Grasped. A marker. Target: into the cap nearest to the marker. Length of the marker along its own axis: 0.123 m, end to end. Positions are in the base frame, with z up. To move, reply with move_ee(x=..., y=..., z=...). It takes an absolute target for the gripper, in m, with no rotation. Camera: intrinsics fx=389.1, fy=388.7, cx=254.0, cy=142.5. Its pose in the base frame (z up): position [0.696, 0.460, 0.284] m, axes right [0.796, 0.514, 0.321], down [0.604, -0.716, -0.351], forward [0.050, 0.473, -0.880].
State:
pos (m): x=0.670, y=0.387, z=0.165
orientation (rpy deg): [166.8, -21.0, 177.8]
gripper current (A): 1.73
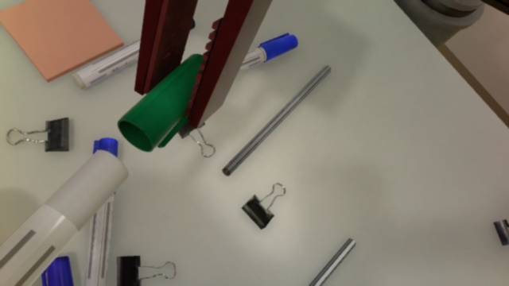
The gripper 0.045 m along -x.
move_ee(x=0.625, y=0.387, z=0.165)
